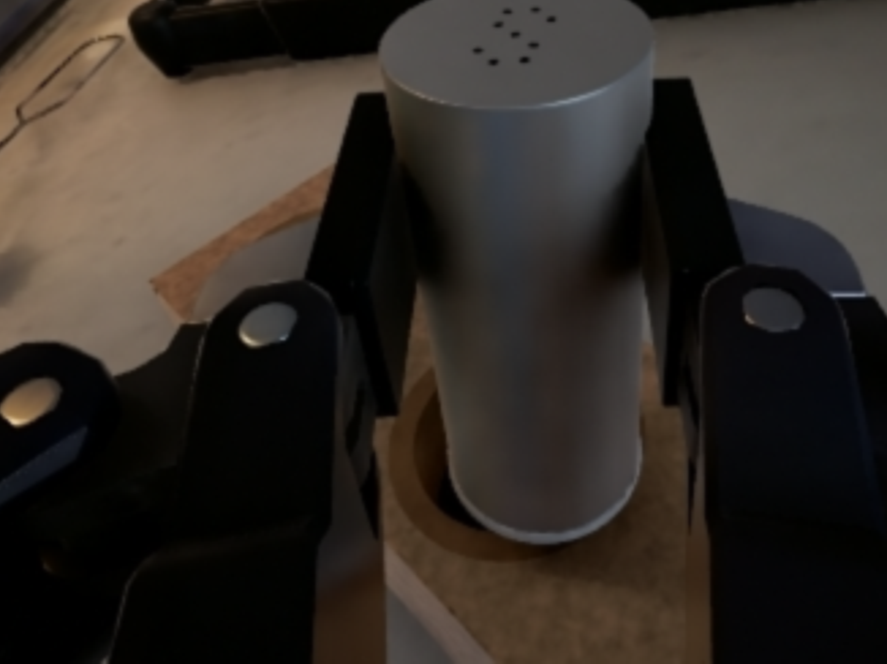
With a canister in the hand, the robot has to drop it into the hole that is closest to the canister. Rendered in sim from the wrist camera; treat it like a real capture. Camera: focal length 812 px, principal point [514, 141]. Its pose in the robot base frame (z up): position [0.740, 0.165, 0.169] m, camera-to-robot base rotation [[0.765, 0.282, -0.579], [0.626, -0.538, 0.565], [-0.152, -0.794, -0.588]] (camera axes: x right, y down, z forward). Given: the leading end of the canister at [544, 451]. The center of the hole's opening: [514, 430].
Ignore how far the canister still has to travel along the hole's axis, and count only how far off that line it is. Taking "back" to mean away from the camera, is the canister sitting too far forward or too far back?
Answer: too far forward
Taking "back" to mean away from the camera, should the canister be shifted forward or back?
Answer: back
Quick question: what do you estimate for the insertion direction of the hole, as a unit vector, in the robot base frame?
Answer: [0.00, 0.00, -1.00]
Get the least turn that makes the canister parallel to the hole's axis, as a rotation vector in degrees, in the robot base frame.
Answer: [5, -3, 0]
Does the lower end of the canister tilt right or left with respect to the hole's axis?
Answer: Left
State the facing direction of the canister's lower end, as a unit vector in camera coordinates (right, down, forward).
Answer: [0.06, 0.82, 0.57]
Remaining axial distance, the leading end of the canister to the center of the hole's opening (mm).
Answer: 7.1 mm
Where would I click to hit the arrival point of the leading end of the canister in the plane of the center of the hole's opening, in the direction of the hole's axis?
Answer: [549, 474]
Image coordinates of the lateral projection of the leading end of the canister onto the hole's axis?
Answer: [508, 408]
